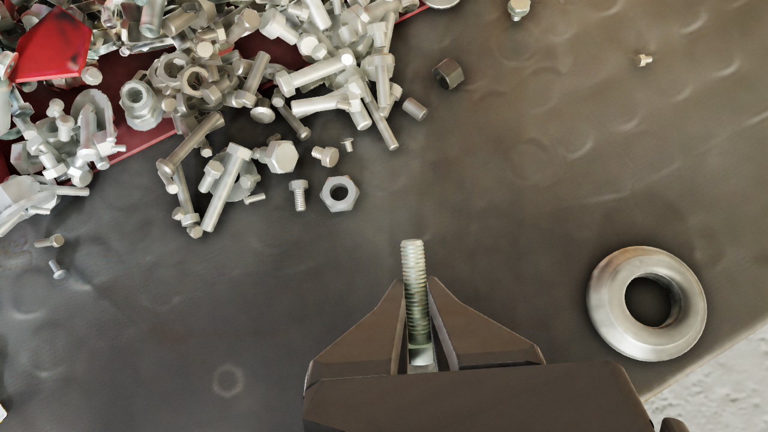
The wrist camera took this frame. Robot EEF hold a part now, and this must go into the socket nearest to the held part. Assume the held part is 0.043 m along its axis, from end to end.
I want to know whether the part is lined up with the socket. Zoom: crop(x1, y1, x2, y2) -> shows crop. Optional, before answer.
crop(300, 182, 550, 432)
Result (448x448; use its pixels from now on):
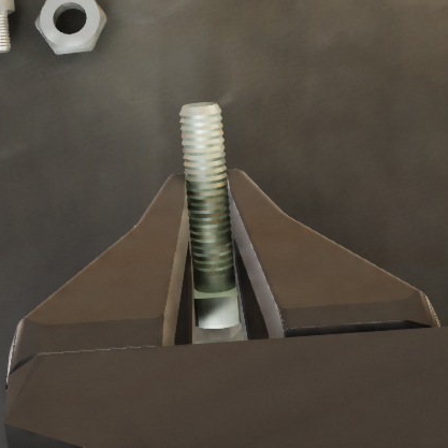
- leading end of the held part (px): (217,317)
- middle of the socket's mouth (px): (208,322)
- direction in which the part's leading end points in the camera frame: [0.09, 0.99, 0.07]
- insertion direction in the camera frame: [0.08, 0.97, 0.21]
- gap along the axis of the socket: 2.8 mm
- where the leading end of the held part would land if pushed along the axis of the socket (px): (218,330)

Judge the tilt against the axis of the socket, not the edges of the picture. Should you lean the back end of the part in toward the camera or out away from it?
toward

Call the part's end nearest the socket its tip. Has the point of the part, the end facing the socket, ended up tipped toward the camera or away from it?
Toward the camera

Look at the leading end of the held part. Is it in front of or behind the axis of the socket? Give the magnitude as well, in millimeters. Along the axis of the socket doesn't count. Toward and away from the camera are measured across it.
in front, 3.6 mm

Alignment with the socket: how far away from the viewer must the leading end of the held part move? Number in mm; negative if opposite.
3.6
